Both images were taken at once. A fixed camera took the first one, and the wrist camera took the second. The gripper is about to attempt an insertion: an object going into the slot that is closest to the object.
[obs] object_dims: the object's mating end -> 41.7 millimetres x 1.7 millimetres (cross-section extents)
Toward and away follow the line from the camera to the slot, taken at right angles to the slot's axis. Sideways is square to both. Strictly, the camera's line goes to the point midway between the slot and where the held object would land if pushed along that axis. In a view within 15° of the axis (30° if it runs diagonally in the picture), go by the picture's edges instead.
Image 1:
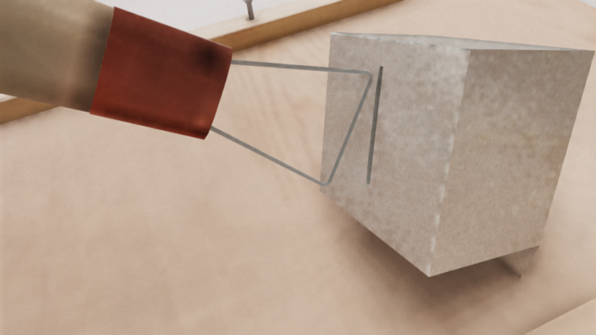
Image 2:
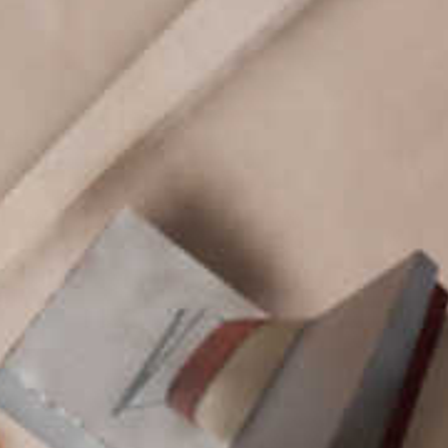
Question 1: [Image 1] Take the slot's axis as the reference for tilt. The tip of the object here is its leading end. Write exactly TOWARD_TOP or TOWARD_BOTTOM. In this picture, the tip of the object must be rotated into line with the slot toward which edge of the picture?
TOWARD_TOP
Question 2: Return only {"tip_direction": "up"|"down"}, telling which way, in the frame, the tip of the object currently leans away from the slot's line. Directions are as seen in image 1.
{"tip_direction": "down"}
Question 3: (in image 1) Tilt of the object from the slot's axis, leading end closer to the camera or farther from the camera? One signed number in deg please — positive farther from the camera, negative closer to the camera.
6
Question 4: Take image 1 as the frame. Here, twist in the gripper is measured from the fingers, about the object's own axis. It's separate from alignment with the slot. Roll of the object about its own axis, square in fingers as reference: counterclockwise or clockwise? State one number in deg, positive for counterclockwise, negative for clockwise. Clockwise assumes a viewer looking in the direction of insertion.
-1
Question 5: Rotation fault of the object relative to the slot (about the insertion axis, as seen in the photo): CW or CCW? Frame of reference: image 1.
CW
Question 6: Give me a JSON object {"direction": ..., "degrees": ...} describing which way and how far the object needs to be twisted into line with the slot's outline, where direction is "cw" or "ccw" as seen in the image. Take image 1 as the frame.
{"direction": "ccw", "degrees": 3}
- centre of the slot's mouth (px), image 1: (373, 128)
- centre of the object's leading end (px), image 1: (351, 132)
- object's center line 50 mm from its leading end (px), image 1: (212, 91)
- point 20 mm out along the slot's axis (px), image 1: (322, 133)
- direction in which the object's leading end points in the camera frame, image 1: [0.84, 0.19, 0.51]
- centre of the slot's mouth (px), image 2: (150, 361)
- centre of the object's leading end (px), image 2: (165, 355)
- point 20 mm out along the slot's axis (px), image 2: (174, 347)
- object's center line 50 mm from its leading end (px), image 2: (204, 367)
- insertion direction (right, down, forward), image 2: [-0.42, 0.43, 0.80]
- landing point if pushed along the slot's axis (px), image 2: (155, 360)
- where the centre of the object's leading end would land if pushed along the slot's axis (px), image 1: (371, 130)
